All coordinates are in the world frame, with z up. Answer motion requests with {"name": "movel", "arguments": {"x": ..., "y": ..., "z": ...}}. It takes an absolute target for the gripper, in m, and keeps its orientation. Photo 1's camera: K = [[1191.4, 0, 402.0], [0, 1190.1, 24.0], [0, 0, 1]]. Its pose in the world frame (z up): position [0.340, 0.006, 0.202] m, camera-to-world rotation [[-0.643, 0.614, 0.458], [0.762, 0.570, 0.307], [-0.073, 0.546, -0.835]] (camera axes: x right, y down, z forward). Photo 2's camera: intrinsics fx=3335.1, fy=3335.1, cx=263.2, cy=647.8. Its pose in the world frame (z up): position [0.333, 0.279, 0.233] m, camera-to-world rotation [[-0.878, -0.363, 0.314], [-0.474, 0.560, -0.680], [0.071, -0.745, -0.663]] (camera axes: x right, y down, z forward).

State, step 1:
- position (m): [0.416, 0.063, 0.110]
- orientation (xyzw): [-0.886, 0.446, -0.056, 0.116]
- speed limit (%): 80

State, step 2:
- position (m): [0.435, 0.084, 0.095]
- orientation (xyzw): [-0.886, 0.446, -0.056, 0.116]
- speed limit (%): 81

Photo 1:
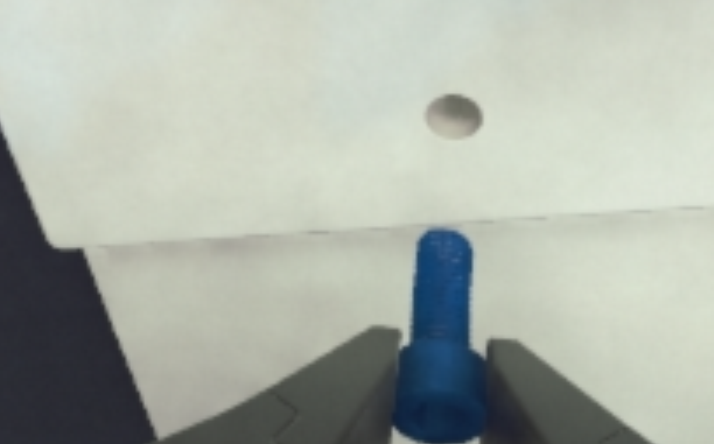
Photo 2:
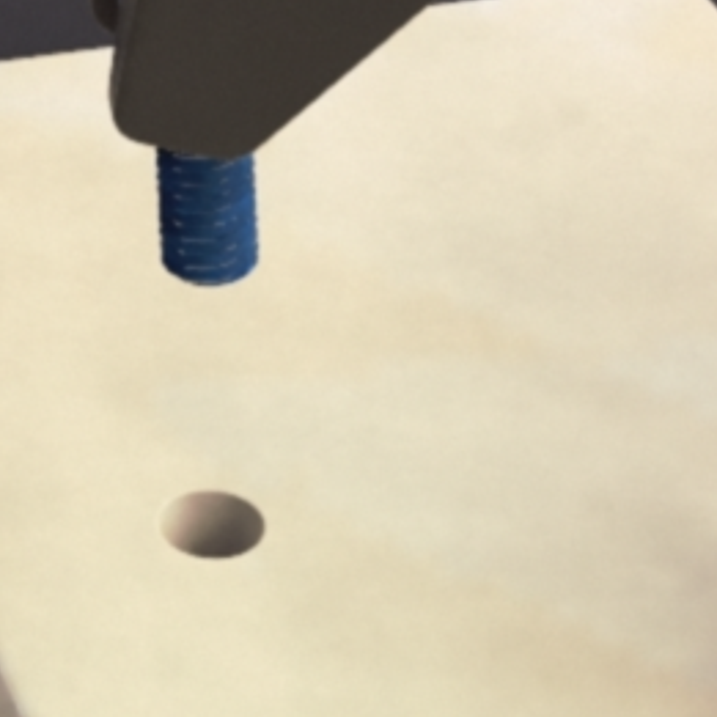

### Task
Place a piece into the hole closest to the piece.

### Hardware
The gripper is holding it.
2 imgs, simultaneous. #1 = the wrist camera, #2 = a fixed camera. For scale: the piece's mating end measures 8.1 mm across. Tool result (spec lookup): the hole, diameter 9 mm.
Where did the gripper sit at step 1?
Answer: [0.416, 0.063, 0.110]
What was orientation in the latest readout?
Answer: [-0.886, 0.446, -0.056, 0.116]
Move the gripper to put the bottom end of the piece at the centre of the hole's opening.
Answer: {"name": "movel", "arguments": {"x": 0.434, "y": 0.083, "z": 0.067}}
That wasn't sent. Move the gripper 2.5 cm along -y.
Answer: {"name": "movel", "arguments": {"x": 0.435, "y": 0.059, "z": 0.095}}
